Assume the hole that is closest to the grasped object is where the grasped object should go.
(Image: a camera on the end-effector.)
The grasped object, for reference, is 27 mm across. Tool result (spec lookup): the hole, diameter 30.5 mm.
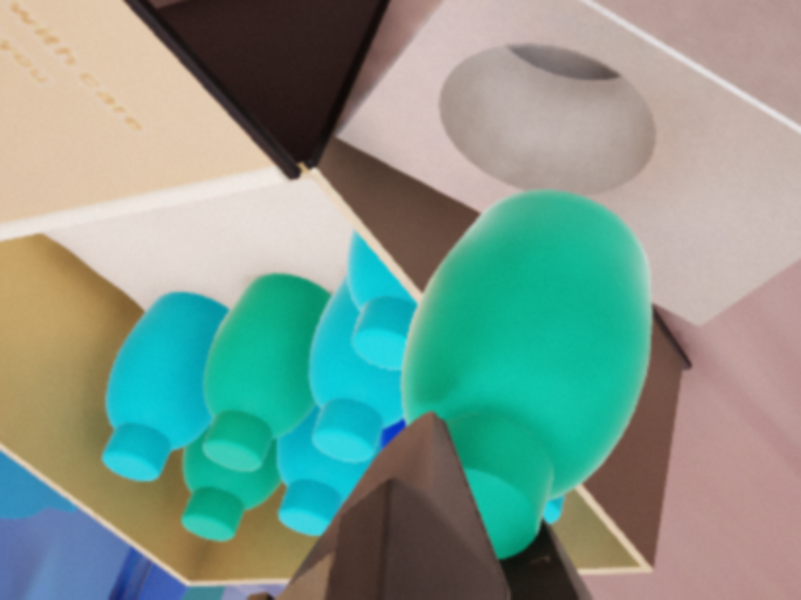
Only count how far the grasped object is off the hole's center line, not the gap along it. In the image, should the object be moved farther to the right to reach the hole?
No

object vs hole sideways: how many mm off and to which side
5.9 mm, right

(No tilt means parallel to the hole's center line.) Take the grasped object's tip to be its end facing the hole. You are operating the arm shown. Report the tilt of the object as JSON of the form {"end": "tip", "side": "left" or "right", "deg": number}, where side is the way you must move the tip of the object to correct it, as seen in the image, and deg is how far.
{"end": "tip", "side": "left", "deg": 4}

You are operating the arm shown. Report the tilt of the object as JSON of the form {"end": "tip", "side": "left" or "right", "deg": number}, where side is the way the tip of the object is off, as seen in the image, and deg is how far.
{"end": "tip", "side": "right", "deg": 4}

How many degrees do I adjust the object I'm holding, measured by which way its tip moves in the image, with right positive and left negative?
-4°

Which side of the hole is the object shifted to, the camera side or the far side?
The camera side, 2.0 mm.

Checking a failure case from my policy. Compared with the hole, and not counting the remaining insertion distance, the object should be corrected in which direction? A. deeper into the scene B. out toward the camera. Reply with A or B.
A

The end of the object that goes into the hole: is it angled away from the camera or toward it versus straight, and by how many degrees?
Away from the camera, 15°

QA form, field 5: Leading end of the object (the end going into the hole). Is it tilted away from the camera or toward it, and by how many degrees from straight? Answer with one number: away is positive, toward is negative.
15°

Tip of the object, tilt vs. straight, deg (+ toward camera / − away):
-15°
